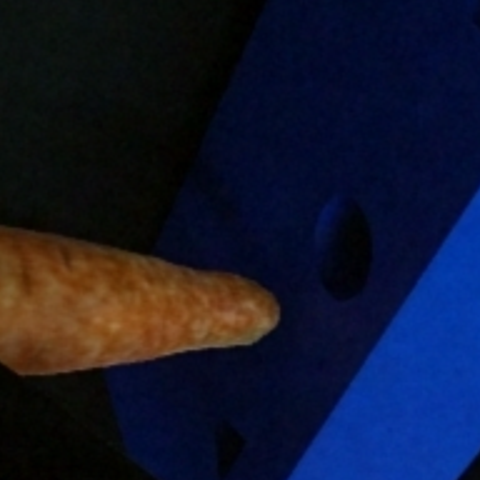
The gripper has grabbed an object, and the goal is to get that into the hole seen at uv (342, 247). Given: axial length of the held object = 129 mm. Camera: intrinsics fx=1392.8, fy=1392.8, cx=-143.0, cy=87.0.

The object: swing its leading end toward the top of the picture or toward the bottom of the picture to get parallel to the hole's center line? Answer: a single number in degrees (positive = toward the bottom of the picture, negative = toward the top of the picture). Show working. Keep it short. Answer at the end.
Leading end at [277, 311]
30 mm back along its center line: [77, 306]
If it were straight, that would be at [68, 308]
The difference has a component of 2.3 px toward the top of the picture
At about 7.7 px/mm, that's 2.3 / 7.7 = 0.3 mm
Its rear end leans asin(0.3 / 30) = 1° that way, so its leading end points toward the bottom of the picture
So: -1

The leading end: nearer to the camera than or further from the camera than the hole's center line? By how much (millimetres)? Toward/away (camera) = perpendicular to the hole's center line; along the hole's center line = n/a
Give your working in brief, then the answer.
Leading end at [277, 311], hole at [342, 247]
Gap along the axis ≈ 1.4 mm
Pushed straight in, it lands at [286, 311]
Its miss has a component of 57.0 px further from the camera
Scale that way ≈ 3.91 px/mm
Offset = 57.0 / 3.91 = 14.6 mm
So: further, 14.6 mm

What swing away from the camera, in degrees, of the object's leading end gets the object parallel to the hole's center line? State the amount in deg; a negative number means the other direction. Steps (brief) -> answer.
Leading end at [277, 311]
30 mm back along its center line: [77, 306]
If it were straight, that would be at [68, 308]
The difference has a component of 8.1 px nearer to the camera
At about 2.67 px/mm, that's 8.1 / 2.67 = 3.0 mm
Its rear end leans asin(3.0 / 30) = 6° that way, so its leading end points further from the camera
So: -6

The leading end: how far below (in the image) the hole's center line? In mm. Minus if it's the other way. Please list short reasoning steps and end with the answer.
Leading end at [277, 311], hole at [342, 247]
Gap along the axis ≈ 1.4 mm
Pushed straight in, it lands at [286, 311]
Its miss has a component of 65.2 px toward the bottom of the picture
Scale that way ≈ 7.63 px/mm
Offset = 65.2 / 7.63 = 8.5 mm
So: 8.5

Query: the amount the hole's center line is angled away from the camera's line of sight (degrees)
59°

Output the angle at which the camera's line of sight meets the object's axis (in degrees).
56°

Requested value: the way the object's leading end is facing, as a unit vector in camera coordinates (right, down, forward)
[0.95, 0.07, 0.29]

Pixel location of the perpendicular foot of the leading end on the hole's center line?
[331, 247]
